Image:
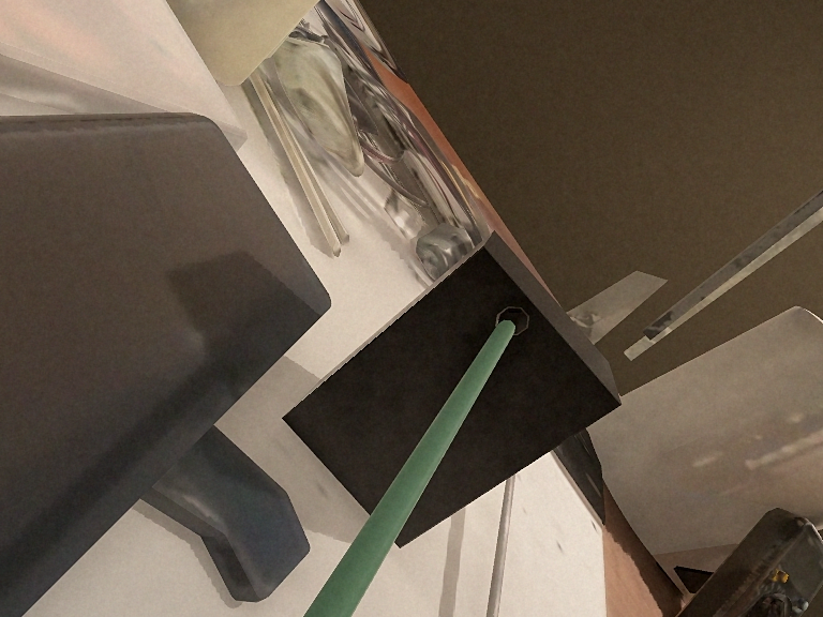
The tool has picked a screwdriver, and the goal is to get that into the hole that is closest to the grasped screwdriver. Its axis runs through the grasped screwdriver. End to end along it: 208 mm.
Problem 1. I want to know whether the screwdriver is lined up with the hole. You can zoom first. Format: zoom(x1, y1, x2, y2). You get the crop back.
zoom(440, 270, 550, 380)
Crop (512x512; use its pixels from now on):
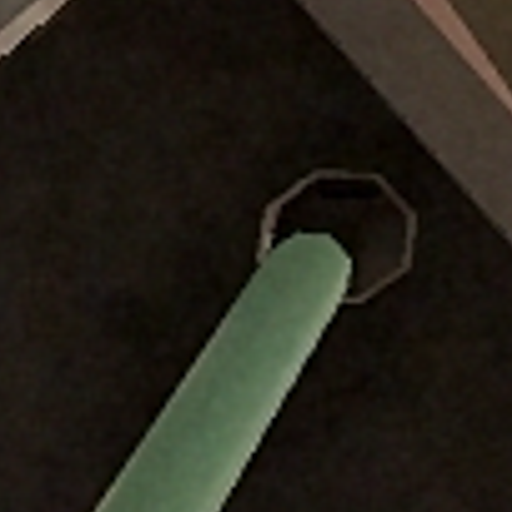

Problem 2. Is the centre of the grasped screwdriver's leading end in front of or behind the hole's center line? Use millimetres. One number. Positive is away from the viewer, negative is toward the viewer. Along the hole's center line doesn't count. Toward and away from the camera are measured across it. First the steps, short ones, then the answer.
Leading end at (307, 270), hole at (336, 239)
Gap along the axis ≈ 3.6 mm
Pushed straight in, it lands at (311, 253)
Its miss has a component of 18.5 px away from the viewer
Scale that way ≈ 15.98 px/mm
Offset = 18.5 / 15.98 = 1.2 mm
Answer: 1.2

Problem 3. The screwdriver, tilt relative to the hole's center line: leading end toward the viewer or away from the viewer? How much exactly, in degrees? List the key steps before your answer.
Leading end at (307, 270)
20 mm back along its center line: (214, 421)
If it were straight, that would be at (281, 384)
The difference has a component of 54.6 px away from the viewer
At about 18.14 px/mm, that's 54.6 / 18.14 = 3.0 mm
Its rear end leans asin(3.0 / 20) = 9° that way, so its leading end points toward the viewer
Answer: 9° toward

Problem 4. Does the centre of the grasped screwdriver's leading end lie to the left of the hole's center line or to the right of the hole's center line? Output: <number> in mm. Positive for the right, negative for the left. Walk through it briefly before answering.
Leading end at (307, 270), hole at (336, 239)
Gap along the axis ≈ 3.6 mm
Pushed straight in, it lands at (311, 253)
Its miss has a component of 21.5 px to the left
Scale that way ≈ 17.11 px/mm
Offset = 21.5 / 17.11 = 1.3 mm
Answer: -1.3
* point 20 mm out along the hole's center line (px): (314, 346)
